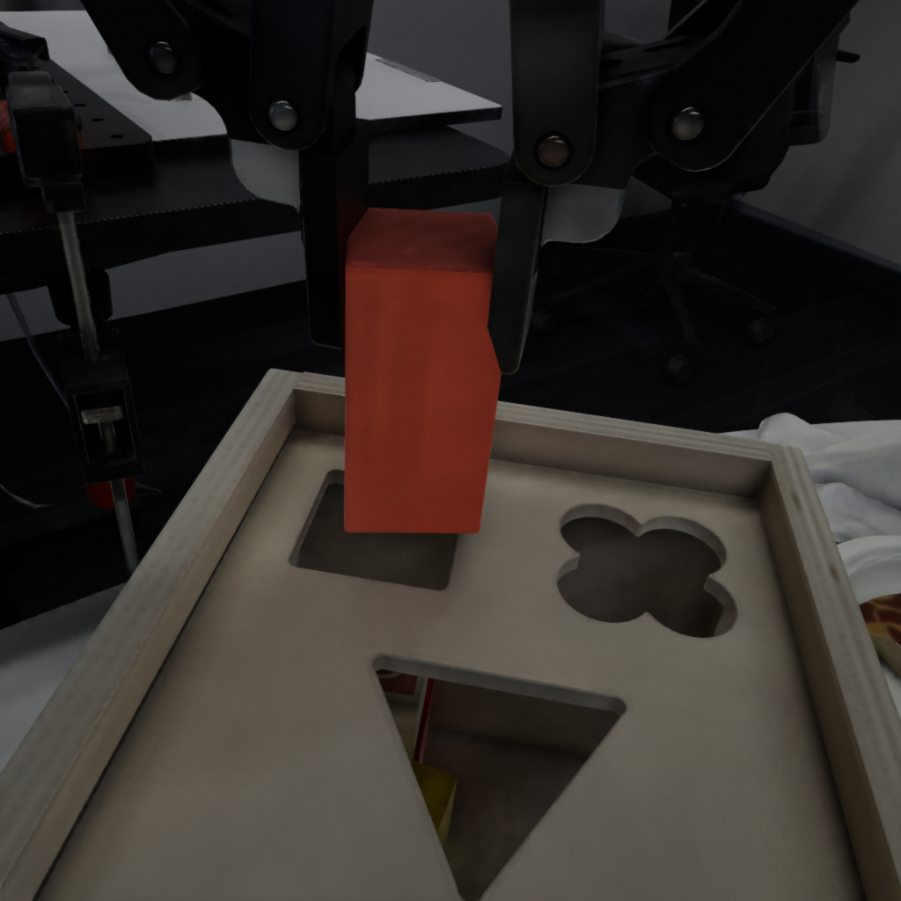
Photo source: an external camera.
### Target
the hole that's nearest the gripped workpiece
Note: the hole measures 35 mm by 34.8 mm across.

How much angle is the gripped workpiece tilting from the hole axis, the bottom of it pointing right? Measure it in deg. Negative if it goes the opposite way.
1
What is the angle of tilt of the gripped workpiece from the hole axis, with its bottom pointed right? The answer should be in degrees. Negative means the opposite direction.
1
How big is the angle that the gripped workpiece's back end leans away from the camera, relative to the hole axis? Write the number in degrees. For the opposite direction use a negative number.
0
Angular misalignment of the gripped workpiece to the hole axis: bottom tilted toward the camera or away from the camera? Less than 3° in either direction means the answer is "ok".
ok
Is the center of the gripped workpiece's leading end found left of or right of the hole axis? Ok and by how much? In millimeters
right, 6 mm
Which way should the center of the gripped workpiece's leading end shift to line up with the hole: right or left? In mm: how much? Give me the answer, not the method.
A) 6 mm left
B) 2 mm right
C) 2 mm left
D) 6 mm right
A
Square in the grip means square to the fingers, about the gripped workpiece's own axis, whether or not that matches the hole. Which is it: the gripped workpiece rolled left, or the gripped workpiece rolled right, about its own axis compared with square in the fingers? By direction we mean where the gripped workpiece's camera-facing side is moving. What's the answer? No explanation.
right
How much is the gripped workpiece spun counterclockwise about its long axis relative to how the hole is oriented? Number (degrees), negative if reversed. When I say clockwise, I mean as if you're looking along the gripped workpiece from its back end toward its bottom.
13
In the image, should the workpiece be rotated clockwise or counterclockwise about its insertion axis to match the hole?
clockwise
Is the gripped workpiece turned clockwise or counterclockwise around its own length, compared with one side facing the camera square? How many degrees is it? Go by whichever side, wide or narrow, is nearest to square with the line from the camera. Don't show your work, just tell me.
counterclockwise, 5°
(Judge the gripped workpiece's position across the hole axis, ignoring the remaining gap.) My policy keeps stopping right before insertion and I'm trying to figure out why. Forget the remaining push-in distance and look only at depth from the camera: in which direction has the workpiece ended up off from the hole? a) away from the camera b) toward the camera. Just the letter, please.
a
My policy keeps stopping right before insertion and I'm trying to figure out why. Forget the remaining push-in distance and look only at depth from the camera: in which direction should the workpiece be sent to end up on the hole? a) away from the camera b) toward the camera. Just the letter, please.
b
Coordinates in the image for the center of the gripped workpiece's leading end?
(409, 492)
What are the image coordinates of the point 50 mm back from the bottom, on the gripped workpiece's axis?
(421, 287)
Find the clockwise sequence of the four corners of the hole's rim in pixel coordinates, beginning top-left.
(329, 468), (467, 491), (446, 591), (285, 564)
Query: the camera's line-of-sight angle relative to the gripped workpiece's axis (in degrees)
51°
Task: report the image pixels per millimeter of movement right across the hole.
4.4
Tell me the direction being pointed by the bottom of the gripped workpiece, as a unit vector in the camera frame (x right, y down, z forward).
[-0.07, 0.81, 0.58]
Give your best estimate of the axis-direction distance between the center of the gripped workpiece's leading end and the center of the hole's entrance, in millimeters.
9 mm
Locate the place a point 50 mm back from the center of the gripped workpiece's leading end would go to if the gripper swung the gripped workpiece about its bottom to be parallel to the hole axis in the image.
(425, 287)
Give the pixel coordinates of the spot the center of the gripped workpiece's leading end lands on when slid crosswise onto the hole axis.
(384, 495)
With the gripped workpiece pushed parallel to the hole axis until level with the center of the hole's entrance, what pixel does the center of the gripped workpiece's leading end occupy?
(407, 521)
